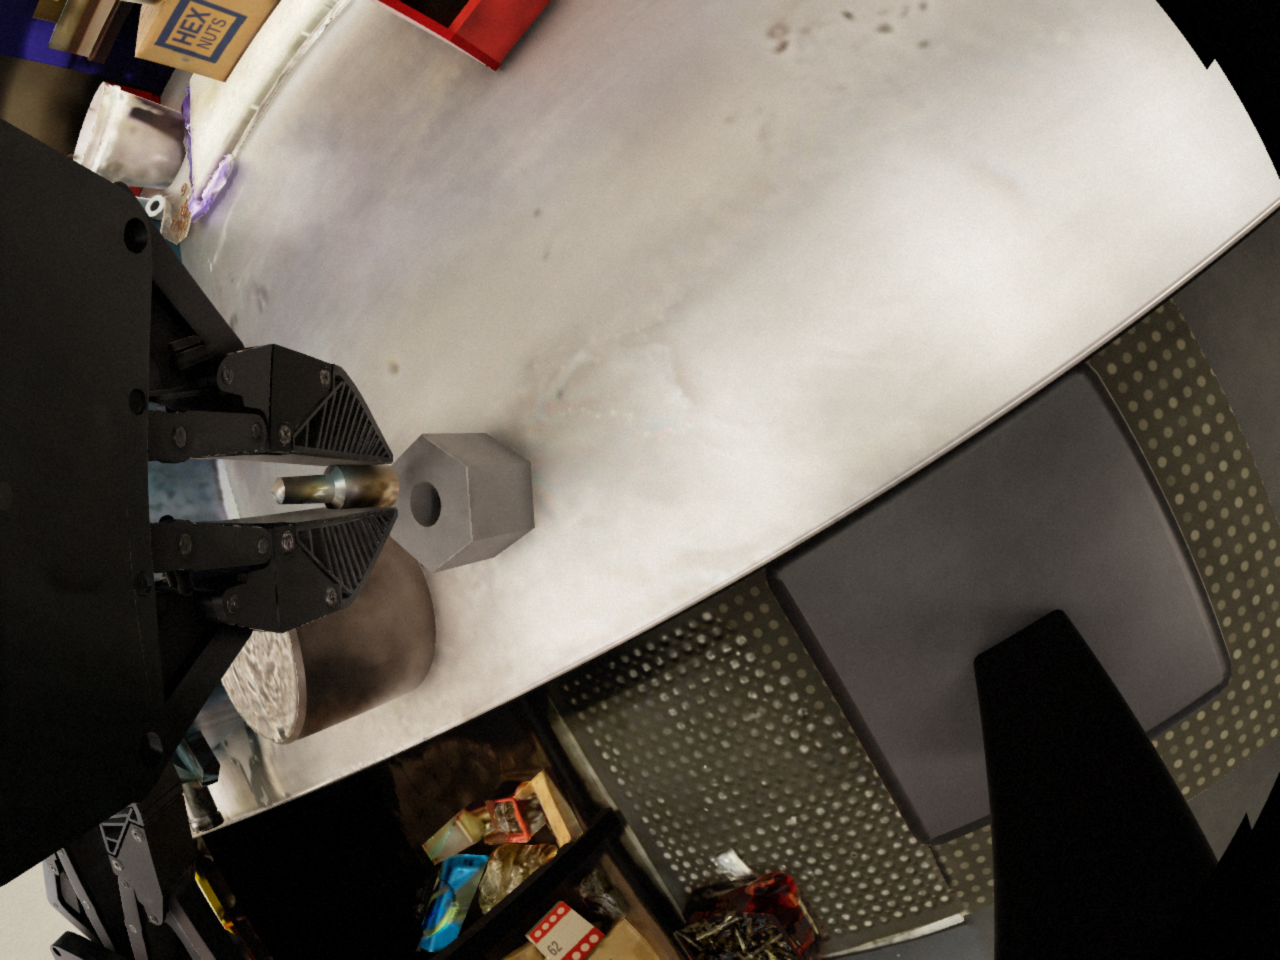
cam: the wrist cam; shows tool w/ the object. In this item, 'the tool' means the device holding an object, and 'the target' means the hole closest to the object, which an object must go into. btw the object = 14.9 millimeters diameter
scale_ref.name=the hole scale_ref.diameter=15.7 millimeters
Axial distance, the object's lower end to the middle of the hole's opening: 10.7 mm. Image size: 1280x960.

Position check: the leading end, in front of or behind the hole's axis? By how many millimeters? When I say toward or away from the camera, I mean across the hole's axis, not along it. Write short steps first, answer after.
Leading end at (385, 486), hole at (425, 504)
Gap along the axis ≈ 10.7 mm
Pushed straight in, it lands at (408, 483)
Its miss has a component of 14.1 px away from the viewer
Scale that way ≈ 1.89 px/mm
Offset = 14.1 / 1.89 = 7.5 mm
=> behind, 7.5 mm
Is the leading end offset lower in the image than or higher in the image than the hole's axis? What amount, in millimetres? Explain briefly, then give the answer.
Leading end at (385, 486), hole at (425, 504)
Gap along the axis ≈ 10.7 mm
Pushed straight in, it lands at (408, 483)
Its miss has a component of 22.0 px toward the top of the picture
Scale that way ≈ 2.89 px/mm
Offset = 22.0 / 2.89 = 7.6 mm
=> higher, 7.6 mm
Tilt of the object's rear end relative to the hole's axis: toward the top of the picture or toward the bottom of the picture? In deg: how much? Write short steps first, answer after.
Leading end at (385, 486)
30 mm back along its center line: (311, 489)
If it were straight, that would be at (312, 493)
The difference has a component of 4.0 px toward the top of the picture
At about 3.28 px/mm, that's 4.0 / 3.28 = 1.2 mm
Its rear end leans asin(1.2 / 30) = 2° that way, so its leading end points toward the bottom of the picture
=> up, 2 degrees
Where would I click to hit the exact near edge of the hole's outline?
(440, 502)
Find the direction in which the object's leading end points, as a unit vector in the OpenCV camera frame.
[0.48, -0.03, 0.88]
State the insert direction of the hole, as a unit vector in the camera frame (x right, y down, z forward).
[0.45, -0.07, 0.89]
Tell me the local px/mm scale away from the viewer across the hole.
1.9
